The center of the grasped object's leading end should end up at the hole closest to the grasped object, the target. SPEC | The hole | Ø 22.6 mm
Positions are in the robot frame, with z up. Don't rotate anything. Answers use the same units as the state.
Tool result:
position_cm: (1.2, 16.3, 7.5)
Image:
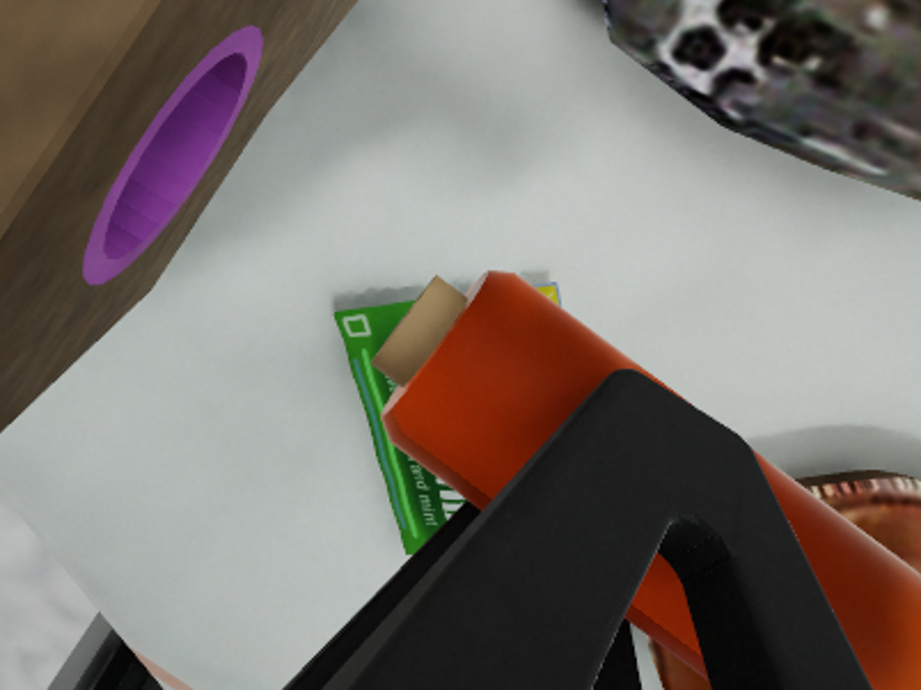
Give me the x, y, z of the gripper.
(1.2, 16.3, 7.5)
